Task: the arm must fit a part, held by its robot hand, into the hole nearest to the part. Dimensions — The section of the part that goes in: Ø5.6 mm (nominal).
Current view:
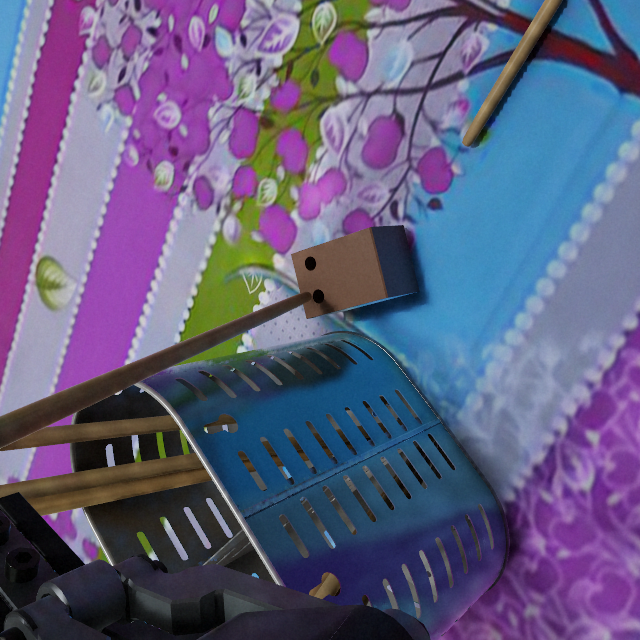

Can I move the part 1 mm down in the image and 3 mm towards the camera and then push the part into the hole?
Not yet. Swing the part's tail end 7° up in the image and 11° away from the camera, pivoting on its leading end. Then make that move, and guide it straight in.
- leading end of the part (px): (308, 295)
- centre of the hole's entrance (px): (318, 296)
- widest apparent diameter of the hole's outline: 14 px
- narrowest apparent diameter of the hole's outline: 11 px
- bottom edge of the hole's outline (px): (319, 303)
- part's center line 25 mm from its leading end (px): (284, 306)
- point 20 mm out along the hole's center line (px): (291, 301)
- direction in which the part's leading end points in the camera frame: [0.41, -0.22, 0.89]
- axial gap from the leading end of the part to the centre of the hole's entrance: 4 mm
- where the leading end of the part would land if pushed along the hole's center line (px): (313, 294)
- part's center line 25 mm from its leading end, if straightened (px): (274, 301)
